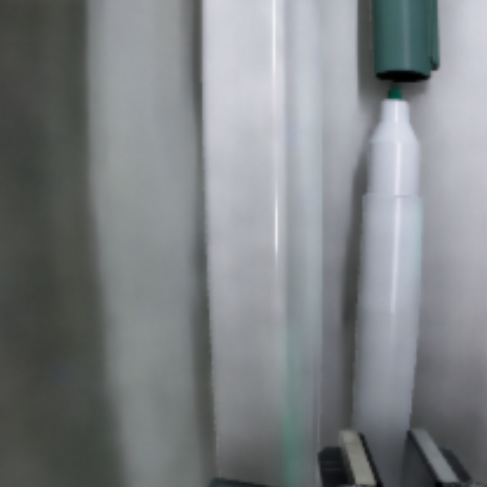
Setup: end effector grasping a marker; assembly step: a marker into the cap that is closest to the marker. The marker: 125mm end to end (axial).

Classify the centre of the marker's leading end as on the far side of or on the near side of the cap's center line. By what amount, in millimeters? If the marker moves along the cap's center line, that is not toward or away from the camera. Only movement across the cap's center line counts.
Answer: Can't tell exactly from this view: probably between 6 mm to the near side and 6 mm to the far side. A closer look or another angle would help.
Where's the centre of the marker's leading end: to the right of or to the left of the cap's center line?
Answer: left
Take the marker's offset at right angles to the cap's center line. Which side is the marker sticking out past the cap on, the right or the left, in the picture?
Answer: left
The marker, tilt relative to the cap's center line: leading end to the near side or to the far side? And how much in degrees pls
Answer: far side, 0.5°
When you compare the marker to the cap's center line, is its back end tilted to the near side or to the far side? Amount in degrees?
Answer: near side, 0.5°
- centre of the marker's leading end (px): (394,87)
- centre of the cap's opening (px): (401,76)
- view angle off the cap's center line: 76.6°
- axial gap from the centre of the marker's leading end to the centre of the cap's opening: 4 mm
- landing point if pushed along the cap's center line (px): (394,75)
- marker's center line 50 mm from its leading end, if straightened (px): (392,269)
